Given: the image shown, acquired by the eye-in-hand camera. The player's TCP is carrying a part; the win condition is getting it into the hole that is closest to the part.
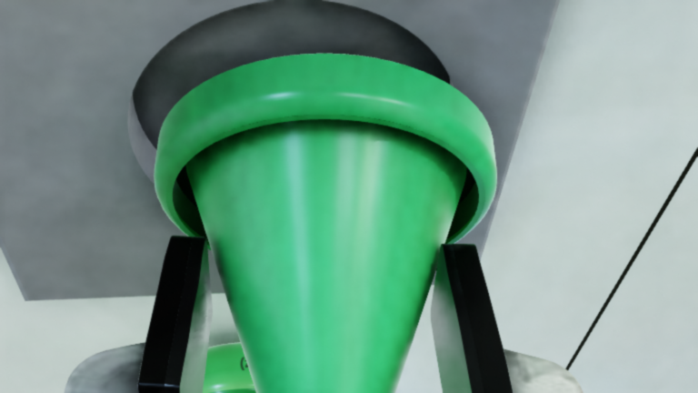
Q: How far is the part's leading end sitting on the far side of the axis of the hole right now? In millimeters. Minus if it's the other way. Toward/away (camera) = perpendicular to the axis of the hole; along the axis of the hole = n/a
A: 0.0
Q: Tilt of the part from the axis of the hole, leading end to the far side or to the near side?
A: Near side
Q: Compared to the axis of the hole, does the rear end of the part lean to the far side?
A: Yes
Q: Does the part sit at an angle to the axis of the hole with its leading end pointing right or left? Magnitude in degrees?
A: 4° right
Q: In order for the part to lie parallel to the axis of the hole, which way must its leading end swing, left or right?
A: Left
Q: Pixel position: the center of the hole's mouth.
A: [295, 135]
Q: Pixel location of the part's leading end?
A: [326, 160]
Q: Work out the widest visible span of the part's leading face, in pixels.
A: 334
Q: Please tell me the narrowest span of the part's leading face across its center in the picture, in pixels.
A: 185
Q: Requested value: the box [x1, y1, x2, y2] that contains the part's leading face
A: [159, 51, 493, 237]
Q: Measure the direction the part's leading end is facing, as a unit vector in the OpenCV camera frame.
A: [-0.01, -0.86, 0.51]
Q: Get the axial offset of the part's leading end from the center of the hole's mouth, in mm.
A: 8.2
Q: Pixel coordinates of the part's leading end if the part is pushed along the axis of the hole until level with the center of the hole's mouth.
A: [324, 133]
